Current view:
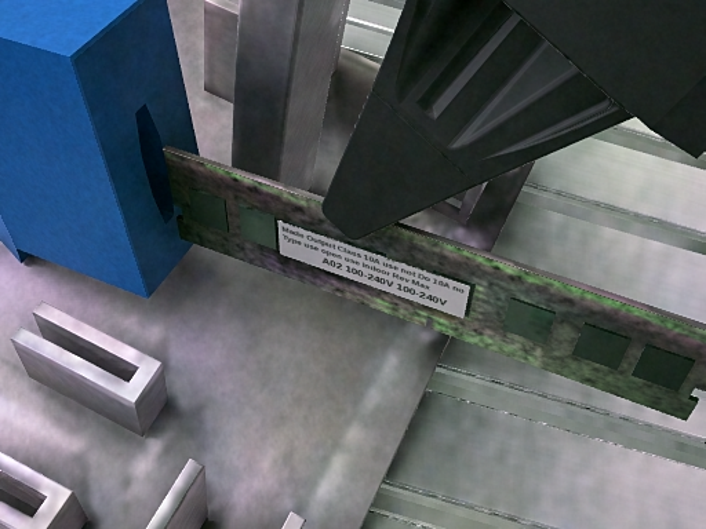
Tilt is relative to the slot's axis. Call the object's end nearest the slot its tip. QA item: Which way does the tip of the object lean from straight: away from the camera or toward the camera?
The tip leans 4° toward the camera.
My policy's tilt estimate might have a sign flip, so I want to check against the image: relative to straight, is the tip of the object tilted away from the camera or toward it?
The tip is tilted toward the camera.
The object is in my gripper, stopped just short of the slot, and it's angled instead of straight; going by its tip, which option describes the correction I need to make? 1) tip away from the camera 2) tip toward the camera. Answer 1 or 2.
1
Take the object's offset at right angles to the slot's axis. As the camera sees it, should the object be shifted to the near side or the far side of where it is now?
the near side
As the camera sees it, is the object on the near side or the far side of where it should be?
the far side
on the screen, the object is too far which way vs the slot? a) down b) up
a
